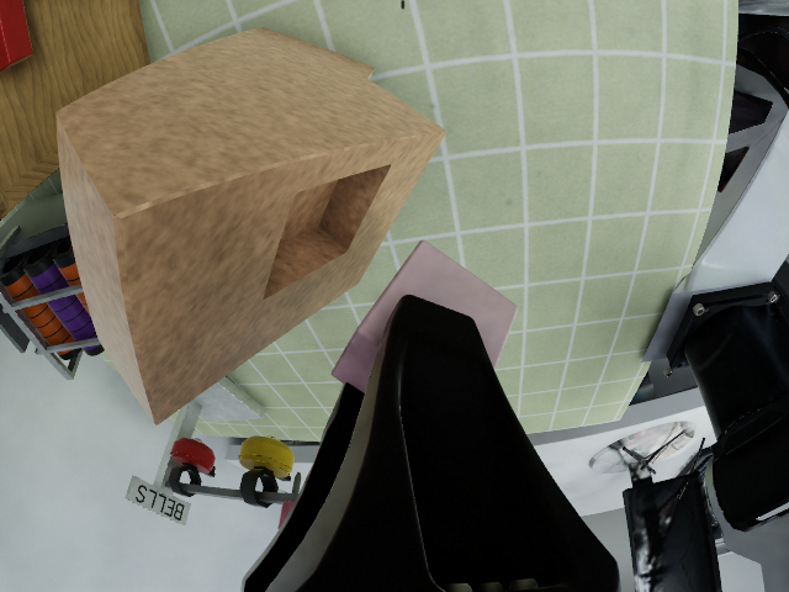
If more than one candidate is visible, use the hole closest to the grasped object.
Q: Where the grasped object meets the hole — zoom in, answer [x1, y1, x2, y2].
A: [170, 60, 510, 400]
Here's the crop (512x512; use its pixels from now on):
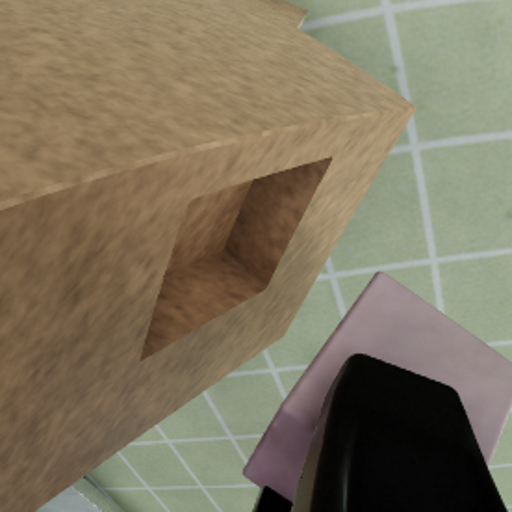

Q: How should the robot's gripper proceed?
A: Tilt the grasped object's tail end 7.6° toward the bottom of the picture and 7.8° to the near side, pivoting on its leading end. Roll it 13.0° clockwise, as seen from its tail end. Move the grasped object 7.9 mm toward the top of the picture and 5.2 mm to the near side. Then slide it straight in.

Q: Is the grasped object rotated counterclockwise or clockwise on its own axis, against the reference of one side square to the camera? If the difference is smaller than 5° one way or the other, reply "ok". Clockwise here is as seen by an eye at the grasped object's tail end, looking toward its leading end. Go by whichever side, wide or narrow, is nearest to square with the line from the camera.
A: Clockwise
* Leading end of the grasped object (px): (306, 375)
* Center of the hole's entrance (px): (236, 255)
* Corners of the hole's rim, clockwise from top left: (189, 200), (334, 156), (266, 289), (139, 362)
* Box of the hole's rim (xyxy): [139, 156, 334, 362]
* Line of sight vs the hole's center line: 67.3°
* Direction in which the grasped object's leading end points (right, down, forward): [-0.82, -0.57, 0.00]

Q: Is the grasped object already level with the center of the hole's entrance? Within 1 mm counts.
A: No
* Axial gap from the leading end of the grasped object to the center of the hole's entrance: 24.5 mm
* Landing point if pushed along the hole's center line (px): (216, 292)
